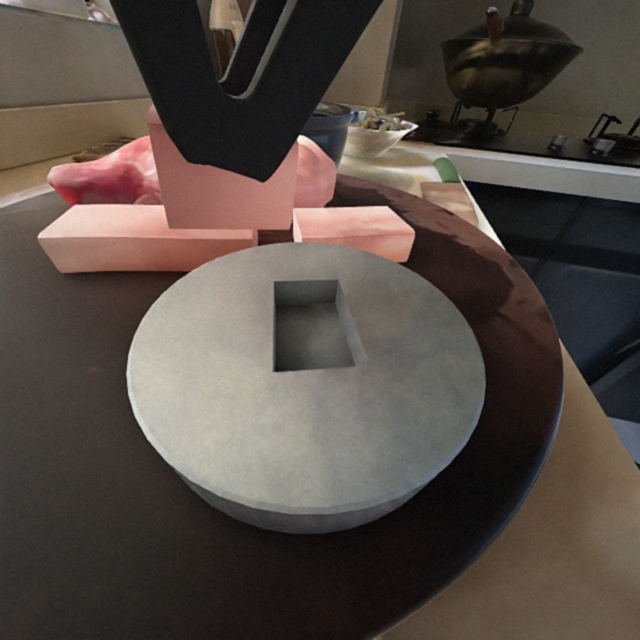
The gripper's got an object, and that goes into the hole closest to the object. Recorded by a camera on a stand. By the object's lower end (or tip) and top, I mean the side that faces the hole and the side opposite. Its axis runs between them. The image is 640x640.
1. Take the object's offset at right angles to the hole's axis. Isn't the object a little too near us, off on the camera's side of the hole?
No
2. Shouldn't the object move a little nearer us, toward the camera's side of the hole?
Yes
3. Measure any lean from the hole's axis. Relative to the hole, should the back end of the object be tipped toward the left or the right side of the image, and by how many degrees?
Toward the left side, 7 degrees
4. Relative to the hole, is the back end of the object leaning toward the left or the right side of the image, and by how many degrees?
Toward the right side, 7 degrees
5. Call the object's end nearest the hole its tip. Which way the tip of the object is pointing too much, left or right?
It points too much to the left.
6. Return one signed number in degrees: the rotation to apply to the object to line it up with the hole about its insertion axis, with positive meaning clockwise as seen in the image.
13
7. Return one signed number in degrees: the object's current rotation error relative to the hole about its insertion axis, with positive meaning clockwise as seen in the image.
-13
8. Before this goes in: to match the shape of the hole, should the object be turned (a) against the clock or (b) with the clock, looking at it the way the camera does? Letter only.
b
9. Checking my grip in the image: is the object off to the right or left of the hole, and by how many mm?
Left, 23.0 mm
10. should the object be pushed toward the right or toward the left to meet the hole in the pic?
toward the right
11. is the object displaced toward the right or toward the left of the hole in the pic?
toward the left
